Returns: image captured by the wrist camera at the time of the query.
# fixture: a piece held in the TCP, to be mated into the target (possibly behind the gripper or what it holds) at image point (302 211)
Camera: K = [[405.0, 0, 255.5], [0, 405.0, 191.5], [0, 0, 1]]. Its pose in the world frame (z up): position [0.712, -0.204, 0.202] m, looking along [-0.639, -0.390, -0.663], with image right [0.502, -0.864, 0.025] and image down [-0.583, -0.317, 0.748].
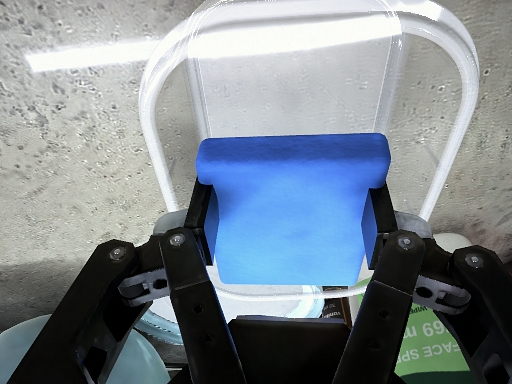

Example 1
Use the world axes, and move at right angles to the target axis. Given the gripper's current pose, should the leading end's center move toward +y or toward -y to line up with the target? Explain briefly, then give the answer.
Move to the right ≈ 6.1 mm, along [0.62, -0.78, 0.00]
Move further from the camera ≈ 10.6 mm, along [-0.78, -0.62, 0.00]
y: 6.1 × -0.78 + 10.6 × -0.62 = -11.3 mm
Answer: -y
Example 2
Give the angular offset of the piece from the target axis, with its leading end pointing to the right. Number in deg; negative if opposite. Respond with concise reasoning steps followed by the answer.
Leading end at (288, 207)
10 mm back along its center line: (288, 224)
If it were straight, that would be at (290, 224)
The difference has a component of 2.4 px to the left
At about 2.28 px/mm, that's 2.4 / 2.28 = 1.1 mm
Its rear end leans asin(1.1 / 10) = 6° that way, so its leading end points to the right
Answer: 6
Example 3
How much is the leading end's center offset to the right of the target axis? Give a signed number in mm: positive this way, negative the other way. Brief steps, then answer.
Leading end at (288, 207), target at (302, 211)
Gap along the axis ≈ 5.1 mm
Pushed straight in, it lands at (287, 198)
Its miss has a component of 13.0 px to the left
Scale that way ≈ 2.12 px/mm
Offset = 13.0 / 2.12 = 6.1 mm
Answer: -6.1
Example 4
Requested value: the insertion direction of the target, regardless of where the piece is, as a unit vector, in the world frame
[0.00, 0.00, -1.00]
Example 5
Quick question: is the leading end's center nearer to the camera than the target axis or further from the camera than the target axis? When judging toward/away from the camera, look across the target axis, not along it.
Nearer
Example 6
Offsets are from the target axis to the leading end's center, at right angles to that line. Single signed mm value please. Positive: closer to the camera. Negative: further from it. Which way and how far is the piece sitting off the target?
10.6
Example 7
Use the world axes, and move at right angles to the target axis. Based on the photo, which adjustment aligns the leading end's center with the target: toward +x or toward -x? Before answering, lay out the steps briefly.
Move to the right ≈ 6.1 mm, along [0.62, -0.78, 0.00]
Move further from the camera ≈ 10.6 mm, along [-0.78, -0.62, 0.00]
x: 6.1 × 0.62 + 10.6 × -0.78 = -4.5 mm
Answer: -x
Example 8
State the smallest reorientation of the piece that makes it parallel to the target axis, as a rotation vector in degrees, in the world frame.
[6, 2, 0]
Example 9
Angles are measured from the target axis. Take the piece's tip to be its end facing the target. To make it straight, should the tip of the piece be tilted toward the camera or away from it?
The tip should be tilted 2° toward the camera.
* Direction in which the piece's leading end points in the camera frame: [0.08, -0.74, 0.67]
